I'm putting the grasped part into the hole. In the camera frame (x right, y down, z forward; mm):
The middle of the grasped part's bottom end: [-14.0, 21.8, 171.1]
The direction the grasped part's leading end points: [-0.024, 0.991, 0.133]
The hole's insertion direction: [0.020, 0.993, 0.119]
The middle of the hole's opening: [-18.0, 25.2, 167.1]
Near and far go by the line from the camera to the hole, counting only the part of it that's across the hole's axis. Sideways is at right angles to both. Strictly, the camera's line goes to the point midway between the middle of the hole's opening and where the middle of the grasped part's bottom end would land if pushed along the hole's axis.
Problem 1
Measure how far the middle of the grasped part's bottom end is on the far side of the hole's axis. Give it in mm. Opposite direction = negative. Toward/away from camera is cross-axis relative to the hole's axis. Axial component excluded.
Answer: 3.9
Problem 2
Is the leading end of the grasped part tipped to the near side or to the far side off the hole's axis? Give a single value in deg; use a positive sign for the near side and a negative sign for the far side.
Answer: -1
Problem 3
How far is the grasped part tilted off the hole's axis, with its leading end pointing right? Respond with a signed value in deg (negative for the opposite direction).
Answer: -2
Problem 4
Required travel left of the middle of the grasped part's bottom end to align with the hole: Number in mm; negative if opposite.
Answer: 4.5
